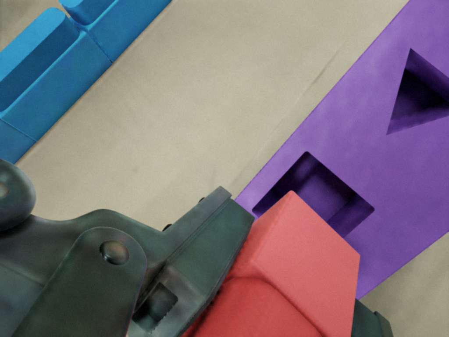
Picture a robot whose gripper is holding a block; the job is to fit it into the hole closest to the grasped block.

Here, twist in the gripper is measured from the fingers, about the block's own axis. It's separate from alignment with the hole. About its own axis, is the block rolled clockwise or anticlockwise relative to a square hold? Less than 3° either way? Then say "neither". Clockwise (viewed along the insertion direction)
clockwise
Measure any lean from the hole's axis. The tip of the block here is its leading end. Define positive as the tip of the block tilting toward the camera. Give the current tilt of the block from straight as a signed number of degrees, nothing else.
10
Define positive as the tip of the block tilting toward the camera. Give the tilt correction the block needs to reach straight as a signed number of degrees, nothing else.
-10
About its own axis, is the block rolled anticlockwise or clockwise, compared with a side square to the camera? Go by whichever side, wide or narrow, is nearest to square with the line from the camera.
clockwise
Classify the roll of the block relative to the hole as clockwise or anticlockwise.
clockwise
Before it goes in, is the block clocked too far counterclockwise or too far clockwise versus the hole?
clockwise
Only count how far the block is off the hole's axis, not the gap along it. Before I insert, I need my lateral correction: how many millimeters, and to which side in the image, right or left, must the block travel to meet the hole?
2.5 mm, right
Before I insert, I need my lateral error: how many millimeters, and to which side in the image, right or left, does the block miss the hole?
2.5 mm, left
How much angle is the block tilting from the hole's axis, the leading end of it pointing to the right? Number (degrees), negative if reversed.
5
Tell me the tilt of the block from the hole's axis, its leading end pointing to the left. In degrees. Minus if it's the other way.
-5
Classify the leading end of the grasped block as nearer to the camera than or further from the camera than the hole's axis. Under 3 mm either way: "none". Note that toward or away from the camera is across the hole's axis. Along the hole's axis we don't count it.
further
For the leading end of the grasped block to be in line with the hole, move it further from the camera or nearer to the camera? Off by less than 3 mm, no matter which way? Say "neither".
nearer
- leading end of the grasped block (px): (293, 245)
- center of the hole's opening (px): (309, 210)
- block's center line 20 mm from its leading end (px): (277, 283)
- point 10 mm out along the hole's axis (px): (307, 219)
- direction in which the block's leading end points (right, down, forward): [0.42, -0.36, 0.83]
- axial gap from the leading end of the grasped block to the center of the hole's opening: 14.8 mm
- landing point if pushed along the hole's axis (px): (298, 229)
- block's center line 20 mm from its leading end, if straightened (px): (285, 275)
